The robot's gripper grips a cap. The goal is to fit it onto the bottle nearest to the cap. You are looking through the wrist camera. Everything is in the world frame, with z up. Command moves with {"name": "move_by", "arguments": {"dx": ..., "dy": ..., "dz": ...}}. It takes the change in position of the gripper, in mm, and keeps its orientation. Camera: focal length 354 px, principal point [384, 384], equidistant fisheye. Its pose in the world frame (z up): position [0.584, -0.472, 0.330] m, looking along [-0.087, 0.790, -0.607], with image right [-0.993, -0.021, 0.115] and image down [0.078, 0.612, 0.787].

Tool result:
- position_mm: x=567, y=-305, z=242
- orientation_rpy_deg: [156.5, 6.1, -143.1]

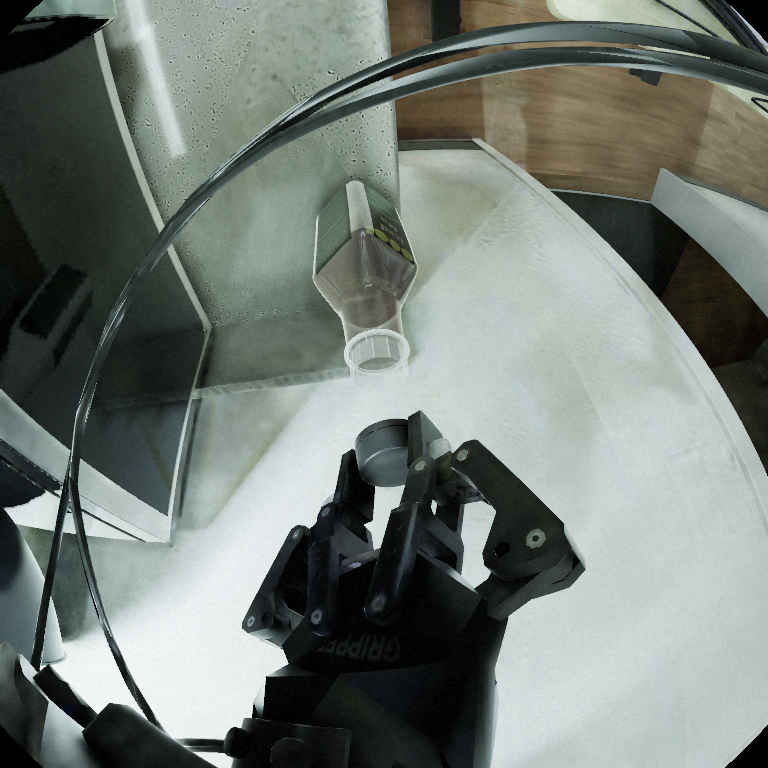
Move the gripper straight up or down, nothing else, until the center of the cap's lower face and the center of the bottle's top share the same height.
{"name": "move_by", "arguments": {"dx": 0, "dy": 0, "dz": -37}}

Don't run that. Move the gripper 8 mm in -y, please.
{"name": "move_by", "arguments": {"dx": 0, "dy": -8, "dz": 0}}
